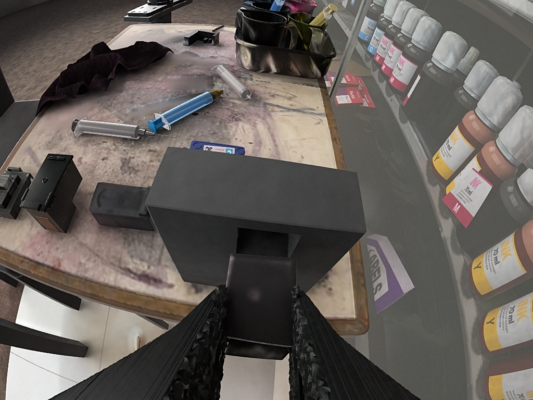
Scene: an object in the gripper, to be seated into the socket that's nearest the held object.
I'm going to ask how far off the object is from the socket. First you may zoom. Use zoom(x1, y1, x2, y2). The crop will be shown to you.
zoom(150, 140, 390, 380)
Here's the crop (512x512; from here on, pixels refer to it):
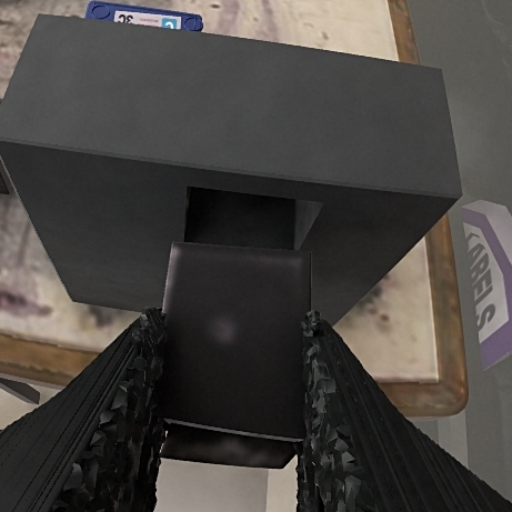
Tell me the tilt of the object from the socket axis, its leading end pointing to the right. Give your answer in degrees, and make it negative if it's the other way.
0.6
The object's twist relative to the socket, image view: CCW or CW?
CCW
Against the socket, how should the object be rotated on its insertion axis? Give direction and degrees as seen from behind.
Clockwise 7.7°
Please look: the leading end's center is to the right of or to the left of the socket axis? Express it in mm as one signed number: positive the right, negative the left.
0
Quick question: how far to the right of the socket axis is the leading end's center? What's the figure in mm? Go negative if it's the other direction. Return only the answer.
0
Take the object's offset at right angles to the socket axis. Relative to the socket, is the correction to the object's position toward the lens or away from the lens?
Away from the lens
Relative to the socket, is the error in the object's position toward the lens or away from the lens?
Toward the lens
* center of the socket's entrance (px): (246, 226)
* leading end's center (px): (242, 271)
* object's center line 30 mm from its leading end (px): (228, 423)
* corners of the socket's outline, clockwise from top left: (187, 185), (324, 202), (294, 257), (183, 244)
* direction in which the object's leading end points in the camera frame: [0.08, -0.83, 0.56]
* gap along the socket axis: 11 mm
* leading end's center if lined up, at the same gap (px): (243, 275)
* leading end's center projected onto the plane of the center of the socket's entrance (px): (246, 222)
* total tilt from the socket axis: 1.2 deg
